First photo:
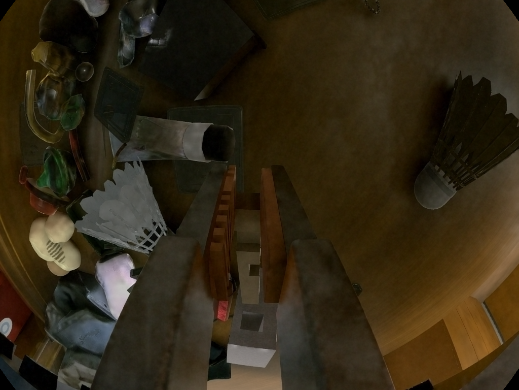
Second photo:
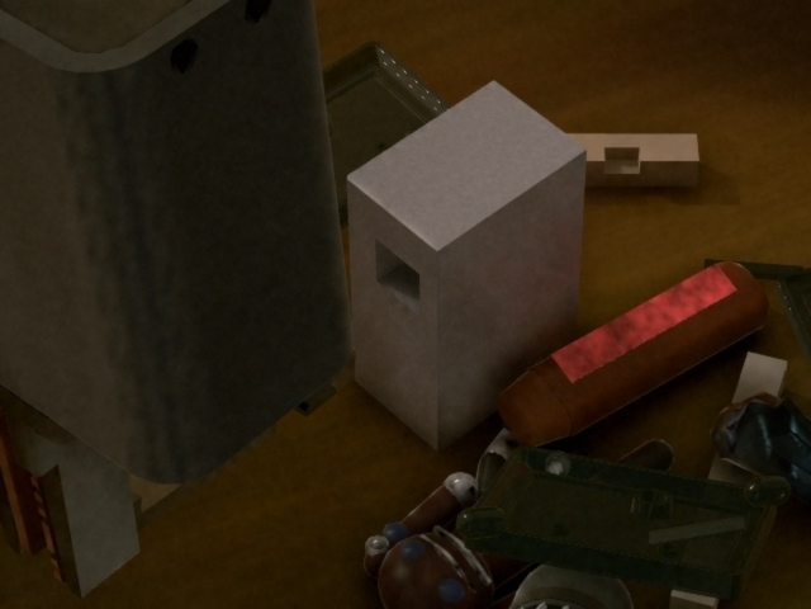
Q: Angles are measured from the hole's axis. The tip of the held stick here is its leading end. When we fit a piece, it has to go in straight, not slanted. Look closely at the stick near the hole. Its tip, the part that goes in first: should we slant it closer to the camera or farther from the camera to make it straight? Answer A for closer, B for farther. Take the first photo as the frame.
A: A
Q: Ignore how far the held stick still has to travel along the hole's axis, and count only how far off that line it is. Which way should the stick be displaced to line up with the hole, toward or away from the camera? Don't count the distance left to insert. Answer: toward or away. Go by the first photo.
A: toward
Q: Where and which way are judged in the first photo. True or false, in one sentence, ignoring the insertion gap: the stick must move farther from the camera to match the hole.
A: False, it must not move farther from the camera.
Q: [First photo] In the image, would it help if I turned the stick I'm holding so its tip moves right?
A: No
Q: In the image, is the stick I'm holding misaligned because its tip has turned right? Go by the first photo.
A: Yes
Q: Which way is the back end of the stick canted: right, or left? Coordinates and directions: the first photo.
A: It's canted left.
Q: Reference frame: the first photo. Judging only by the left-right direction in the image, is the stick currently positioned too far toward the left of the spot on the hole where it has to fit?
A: Yes
